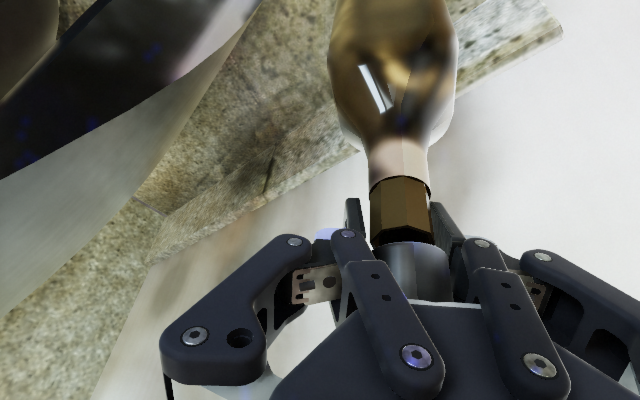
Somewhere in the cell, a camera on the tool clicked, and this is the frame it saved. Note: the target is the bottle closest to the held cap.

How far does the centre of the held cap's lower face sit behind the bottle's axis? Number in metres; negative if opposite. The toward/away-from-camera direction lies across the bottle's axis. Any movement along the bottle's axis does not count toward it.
0.0004
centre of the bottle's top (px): [402, 244]
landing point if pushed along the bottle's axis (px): [404, 245]
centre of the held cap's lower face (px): [405, 257]

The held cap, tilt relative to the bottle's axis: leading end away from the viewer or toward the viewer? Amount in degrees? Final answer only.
8.7° toward
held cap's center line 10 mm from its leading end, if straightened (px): [407, 280]
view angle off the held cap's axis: 66.8°
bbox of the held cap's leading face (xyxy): [365, 239, 447, 271]
